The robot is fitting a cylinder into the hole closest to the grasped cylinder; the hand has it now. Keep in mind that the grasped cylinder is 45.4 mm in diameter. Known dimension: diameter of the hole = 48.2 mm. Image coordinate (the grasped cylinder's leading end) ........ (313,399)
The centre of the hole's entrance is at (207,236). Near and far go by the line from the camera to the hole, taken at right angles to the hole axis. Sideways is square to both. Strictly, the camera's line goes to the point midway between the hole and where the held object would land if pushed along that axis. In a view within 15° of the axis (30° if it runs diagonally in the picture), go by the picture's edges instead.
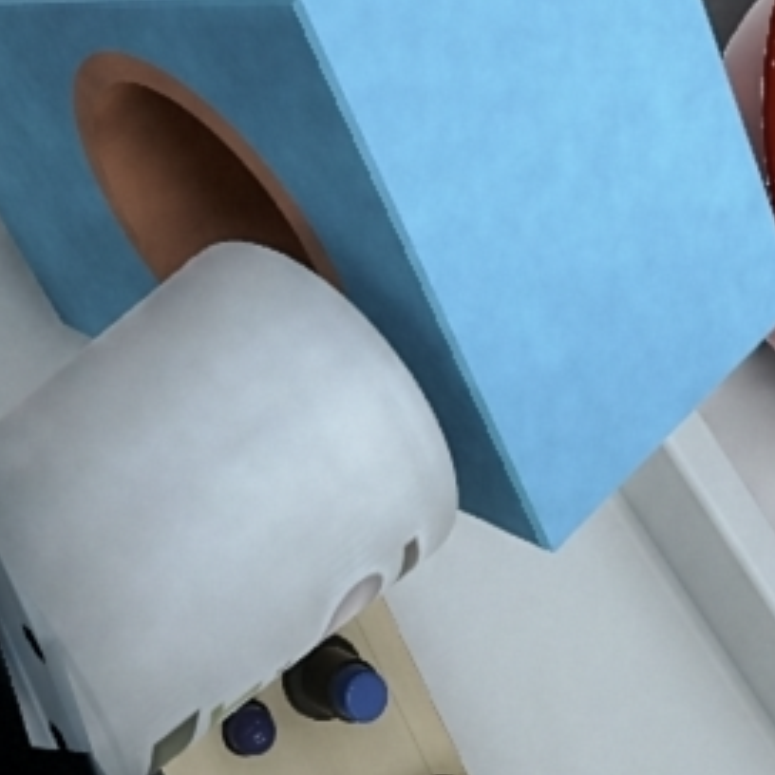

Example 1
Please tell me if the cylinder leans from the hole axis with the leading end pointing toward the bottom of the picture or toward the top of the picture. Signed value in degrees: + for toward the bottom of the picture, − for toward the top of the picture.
+2
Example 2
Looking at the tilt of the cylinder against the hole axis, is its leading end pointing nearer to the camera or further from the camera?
further
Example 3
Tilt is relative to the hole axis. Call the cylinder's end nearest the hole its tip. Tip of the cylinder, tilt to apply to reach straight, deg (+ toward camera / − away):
7°
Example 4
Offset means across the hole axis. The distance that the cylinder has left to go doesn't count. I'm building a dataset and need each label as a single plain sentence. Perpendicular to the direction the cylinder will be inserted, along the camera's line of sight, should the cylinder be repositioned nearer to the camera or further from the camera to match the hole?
It should be repositioned further from the camera.
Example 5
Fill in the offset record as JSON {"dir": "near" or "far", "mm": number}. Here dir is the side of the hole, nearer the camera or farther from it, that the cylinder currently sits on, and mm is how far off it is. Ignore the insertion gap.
{"dir": "near", "mm": 9.3}
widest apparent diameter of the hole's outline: 363 px
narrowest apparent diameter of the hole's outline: 132 px
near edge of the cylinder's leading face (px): (397,350)
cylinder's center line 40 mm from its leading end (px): (57,605)
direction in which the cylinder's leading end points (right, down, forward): [0.74, -0.48, 0.48]
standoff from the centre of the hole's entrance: 6.2 mm
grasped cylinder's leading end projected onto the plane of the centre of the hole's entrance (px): (348,368)
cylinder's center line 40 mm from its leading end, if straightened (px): (57,618)
